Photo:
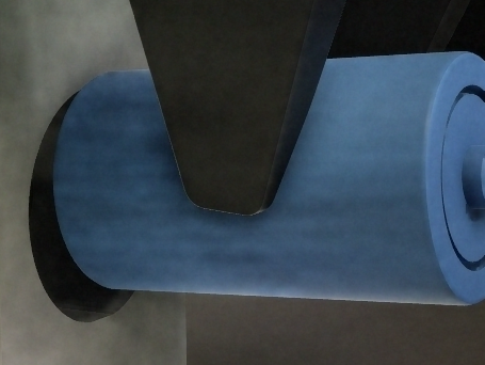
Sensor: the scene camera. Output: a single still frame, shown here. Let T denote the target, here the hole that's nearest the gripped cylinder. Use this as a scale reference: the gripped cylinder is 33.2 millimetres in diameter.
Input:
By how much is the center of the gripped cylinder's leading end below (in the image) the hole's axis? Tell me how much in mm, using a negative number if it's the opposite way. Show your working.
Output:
Leading end at [113, 179], hole at [99, 203]
Gap along the axis ≈ 1.9 mm
Pushed straight in, it lands at [103, 179]
Its miss has a component of 24.4 px toward the top of the picture
Scale that way ≈ 6.46 px/mm
Offset = 24.4 / 6.46 = 3.8 mm
=> -3.8
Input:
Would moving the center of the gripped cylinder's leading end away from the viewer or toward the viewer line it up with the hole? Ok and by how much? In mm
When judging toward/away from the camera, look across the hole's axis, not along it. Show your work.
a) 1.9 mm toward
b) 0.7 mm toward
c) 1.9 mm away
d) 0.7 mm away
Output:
Leading end at [113, 179], hole at [99, 203]
Gap along the axis ≈ 1.9 mm
Pushed straight in, it lands at [103, 179]
Its miss has a component of 2.4 px away from the viewer
Scale that way ≈ 3.56 px/mm
Offset = 2.4 / 3.56 = 0.7 mm
=> b
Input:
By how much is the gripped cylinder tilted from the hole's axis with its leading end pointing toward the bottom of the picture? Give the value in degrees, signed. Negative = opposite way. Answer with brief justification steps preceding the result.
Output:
Leading end at [113, 179]
50 mm back along its center line: [418, 178]
If it were straight, that would be at [421, 199]
The difference has a component of 20.6 px toward the top of the picture
At about 7.4 px/mm, that's 20.6 / 7.4 = 2.8 mm
Its back end leans asin(2.8 / 50) = 3° that way, so its leading end points toward the bottom of the picture
=> 3
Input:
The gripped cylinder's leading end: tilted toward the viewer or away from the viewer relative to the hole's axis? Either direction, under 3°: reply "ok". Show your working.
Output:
Leading end at [113, 179]
50 mm back along its center line: [418, 178]
If it were straight, that would be at [421, 199]
The difference has a component of 4.4 px toward the viewer
At about 2.66 px/mm, that's 4.4 / 2.66 = 1.7 mm
Its back end leans asin(1.7 / 50) = 2° that way, so its leading end points away from the viewer
=> ok
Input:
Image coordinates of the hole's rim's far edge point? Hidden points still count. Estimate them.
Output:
[160, 206]
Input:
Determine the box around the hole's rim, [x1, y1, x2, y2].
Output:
[29, 84, 160, 322]
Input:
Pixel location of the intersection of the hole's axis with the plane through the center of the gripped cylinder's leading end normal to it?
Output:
[109, 204]
